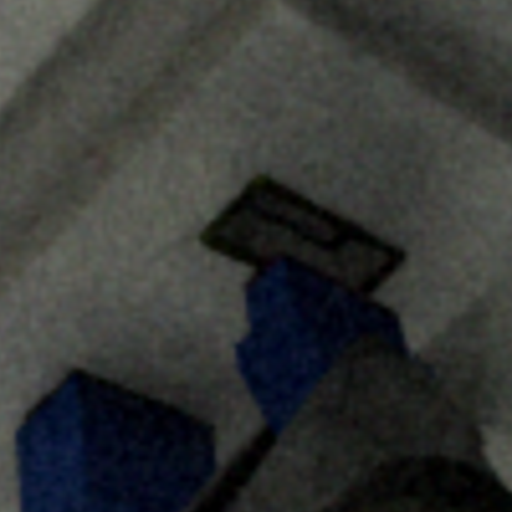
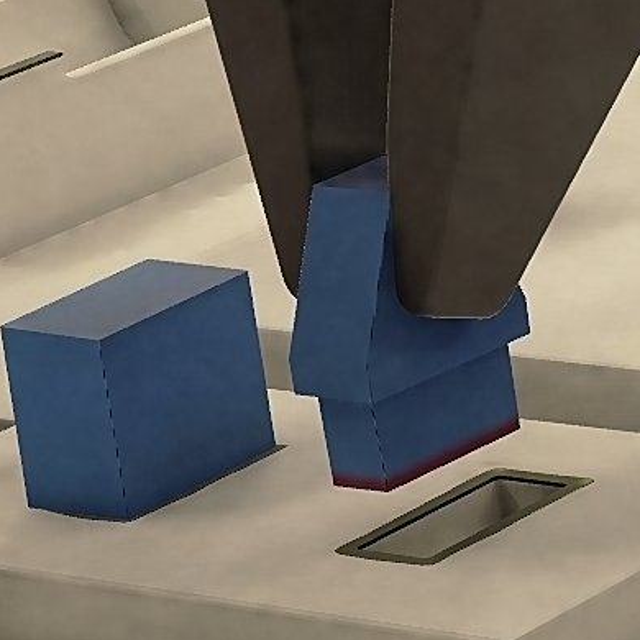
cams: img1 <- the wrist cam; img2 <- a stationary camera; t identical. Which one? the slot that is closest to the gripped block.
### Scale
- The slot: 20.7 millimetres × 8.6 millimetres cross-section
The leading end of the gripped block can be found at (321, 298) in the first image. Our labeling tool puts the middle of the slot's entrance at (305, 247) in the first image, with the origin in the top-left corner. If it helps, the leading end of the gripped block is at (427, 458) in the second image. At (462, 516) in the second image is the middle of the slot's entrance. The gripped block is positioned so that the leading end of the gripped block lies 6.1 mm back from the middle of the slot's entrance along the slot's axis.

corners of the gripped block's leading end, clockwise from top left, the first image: (241, 285), (280, 249), (398, 312), (359, 344)
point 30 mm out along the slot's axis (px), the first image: (358, 448)
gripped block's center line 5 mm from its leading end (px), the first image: (329, 330)
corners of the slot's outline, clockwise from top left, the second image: (352, 548), (497, 474), (570, 484), (427, 559)
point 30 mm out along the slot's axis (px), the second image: (419, 194)
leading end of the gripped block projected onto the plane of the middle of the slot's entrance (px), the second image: (435, 522)
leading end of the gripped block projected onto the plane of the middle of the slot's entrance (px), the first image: (311, 262)

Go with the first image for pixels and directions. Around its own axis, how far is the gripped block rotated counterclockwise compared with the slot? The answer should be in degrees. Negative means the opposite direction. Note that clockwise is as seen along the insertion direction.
-1

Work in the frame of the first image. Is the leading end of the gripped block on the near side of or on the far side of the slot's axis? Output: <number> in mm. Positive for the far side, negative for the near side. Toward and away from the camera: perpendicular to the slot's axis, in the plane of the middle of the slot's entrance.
2.6

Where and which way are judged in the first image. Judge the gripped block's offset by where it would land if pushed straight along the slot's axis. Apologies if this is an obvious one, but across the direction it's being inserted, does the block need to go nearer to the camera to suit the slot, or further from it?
nearer

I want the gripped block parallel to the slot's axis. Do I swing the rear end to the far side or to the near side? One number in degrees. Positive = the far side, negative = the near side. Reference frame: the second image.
-1

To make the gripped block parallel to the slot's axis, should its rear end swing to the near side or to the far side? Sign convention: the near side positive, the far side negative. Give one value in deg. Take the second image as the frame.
1
